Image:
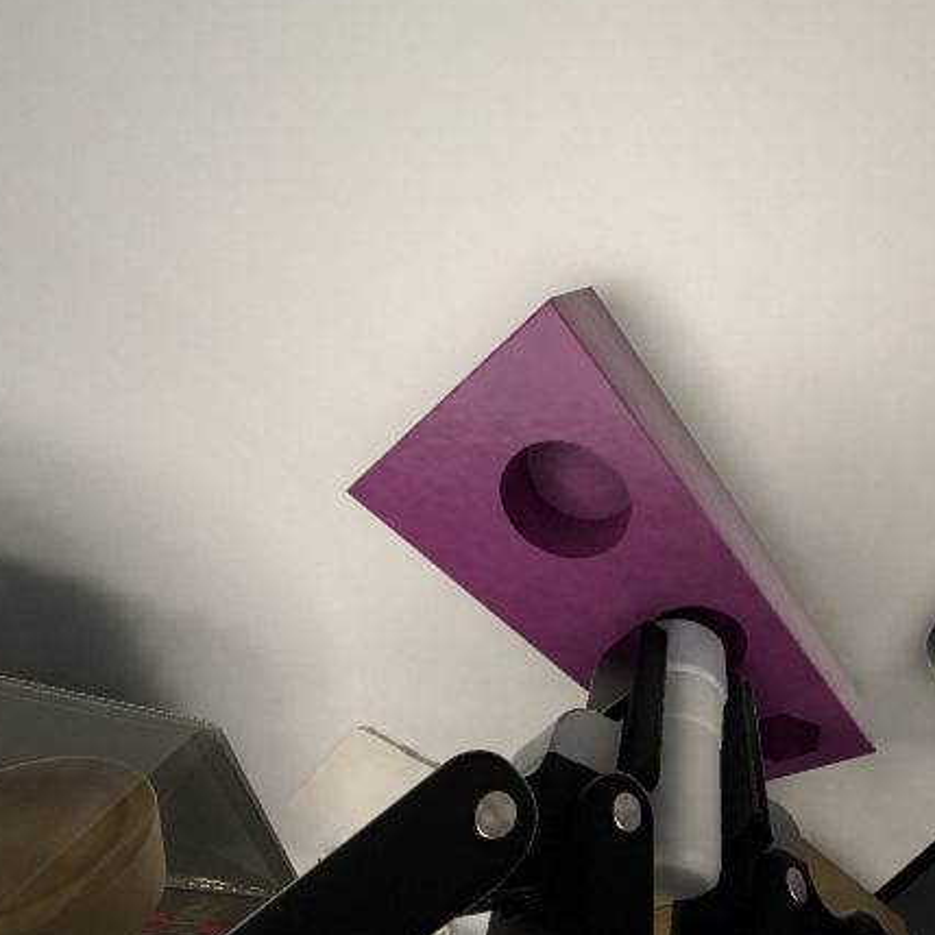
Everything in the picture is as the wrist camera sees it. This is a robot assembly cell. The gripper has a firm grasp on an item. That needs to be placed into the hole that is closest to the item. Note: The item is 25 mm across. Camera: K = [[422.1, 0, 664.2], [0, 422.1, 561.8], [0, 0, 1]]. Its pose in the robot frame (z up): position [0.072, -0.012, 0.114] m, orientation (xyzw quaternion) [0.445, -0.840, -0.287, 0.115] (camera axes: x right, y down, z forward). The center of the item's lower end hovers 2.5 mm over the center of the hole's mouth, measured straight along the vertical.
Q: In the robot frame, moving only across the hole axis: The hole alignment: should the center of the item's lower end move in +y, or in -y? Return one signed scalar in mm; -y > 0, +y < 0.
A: 3.8
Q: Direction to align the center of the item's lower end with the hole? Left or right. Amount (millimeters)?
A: 4.6 mm right
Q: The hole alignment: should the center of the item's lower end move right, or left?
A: right
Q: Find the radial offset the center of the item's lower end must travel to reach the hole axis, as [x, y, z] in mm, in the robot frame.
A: [-2.6, -3.8, 0.0]
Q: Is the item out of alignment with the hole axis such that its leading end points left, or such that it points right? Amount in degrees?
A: 0.2° right
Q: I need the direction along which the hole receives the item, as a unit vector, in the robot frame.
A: [0.00, 0.00, -1.00]
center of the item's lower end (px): [677, 652]
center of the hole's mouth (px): [694, 645]
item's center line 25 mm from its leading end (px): [672, 739]
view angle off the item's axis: 48.7°
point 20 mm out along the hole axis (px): [693, 709]
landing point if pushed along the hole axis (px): [677, 645]
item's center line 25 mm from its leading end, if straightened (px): [672, 738]
